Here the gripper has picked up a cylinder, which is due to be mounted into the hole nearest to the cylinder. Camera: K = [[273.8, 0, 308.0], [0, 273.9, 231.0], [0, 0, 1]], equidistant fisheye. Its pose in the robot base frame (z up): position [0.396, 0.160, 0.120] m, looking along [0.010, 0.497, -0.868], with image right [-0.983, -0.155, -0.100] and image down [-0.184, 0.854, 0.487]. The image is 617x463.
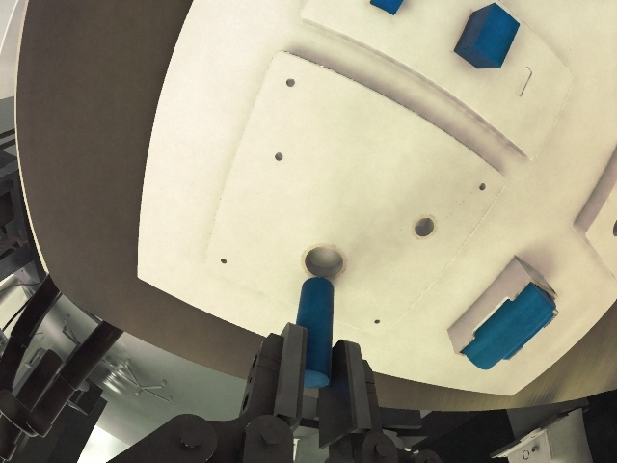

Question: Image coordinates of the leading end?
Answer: (318, 288)

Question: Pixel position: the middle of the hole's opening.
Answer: (324, 262)

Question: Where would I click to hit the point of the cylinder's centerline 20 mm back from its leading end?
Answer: (315, 320)

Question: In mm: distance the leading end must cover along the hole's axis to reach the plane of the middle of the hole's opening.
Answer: 5.7 mm

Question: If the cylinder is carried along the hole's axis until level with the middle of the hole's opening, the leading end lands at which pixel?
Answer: (318, 281)

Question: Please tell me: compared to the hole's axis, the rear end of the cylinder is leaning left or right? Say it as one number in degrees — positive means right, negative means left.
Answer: 1

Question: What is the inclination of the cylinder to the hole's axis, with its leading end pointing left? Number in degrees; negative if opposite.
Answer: 1

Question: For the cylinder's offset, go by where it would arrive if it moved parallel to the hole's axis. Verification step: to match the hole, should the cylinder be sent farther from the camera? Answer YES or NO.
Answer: NO

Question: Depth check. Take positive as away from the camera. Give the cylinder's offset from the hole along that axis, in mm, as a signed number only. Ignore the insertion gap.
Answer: +11.6

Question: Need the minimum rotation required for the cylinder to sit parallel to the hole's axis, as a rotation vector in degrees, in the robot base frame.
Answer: [2, 1, 0]

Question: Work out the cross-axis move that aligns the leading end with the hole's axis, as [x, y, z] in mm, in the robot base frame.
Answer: [-0.4, -11.7, 0.0]

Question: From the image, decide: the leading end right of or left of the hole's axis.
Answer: Left

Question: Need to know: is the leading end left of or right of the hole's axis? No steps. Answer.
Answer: Left

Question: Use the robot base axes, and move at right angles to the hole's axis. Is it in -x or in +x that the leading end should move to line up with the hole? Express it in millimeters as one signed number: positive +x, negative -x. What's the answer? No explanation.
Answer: -0.4

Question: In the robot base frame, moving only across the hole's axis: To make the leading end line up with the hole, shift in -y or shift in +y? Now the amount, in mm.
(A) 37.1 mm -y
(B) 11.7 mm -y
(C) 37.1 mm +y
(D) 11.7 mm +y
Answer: B

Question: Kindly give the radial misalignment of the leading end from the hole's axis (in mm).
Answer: 11.7 mm
